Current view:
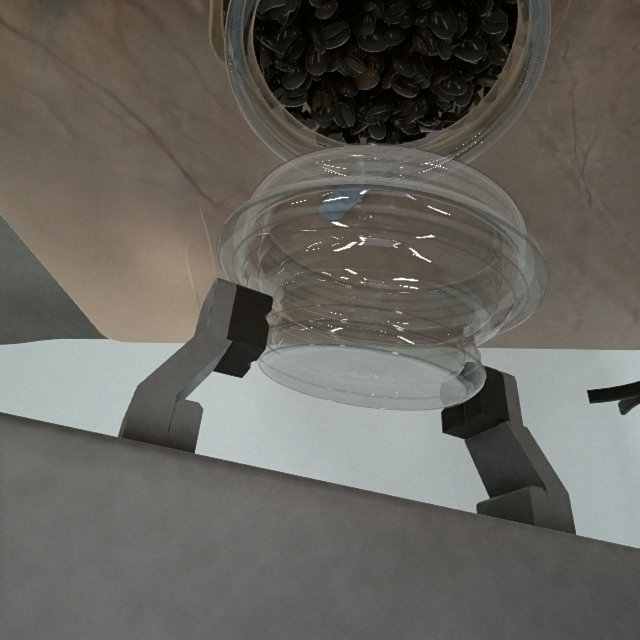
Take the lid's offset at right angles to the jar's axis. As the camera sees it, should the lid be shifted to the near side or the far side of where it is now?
the near side
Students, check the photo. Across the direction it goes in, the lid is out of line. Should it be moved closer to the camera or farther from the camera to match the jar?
Closer
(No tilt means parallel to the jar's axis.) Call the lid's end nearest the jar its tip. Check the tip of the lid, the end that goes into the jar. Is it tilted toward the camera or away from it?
Toward the camera
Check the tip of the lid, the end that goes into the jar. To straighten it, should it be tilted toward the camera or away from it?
Away from it
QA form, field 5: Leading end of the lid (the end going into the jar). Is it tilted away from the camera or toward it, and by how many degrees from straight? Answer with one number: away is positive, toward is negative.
-8.0°
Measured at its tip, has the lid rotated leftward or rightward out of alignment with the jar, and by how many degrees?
Rightward, 7.0°
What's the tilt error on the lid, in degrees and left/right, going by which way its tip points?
7.0° right
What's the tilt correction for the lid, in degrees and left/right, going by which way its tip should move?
7.0° left
